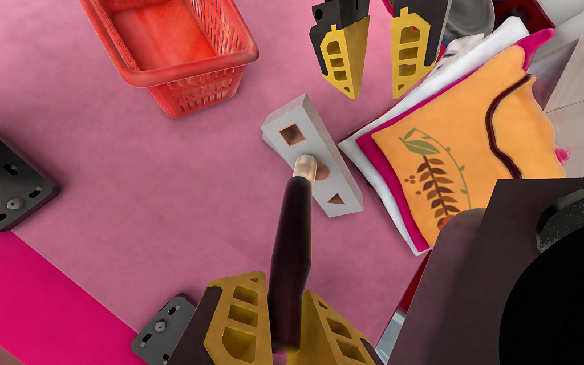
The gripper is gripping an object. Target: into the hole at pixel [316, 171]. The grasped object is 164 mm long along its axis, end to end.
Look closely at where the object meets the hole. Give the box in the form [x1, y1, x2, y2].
[260, 100, 390, 230]
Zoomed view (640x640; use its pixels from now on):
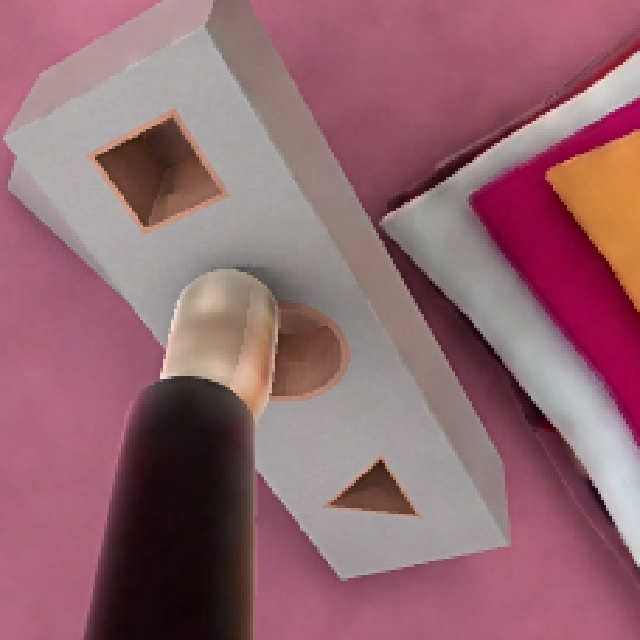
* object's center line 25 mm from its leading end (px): [222, 370]
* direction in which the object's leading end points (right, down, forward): [0.10, -0.54, 0.83]
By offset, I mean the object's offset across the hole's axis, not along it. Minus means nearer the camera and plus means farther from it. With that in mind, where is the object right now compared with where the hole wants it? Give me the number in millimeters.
-13.7 mm
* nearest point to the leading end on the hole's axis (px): [278, 368]
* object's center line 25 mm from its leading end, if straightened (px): [210, 388]
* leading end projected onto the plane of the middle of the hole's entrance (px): [229, 300]
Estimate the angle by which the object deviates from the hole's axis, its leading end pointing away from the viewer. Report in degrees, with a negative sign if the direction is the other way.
12
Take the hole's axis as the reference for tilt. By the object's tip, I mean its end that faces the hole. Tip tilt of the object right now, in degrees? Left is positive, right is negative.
+4°
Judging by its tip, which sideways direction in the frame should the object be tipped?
Right
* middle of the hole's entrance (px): [280, 354]
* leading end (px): [226, 313]
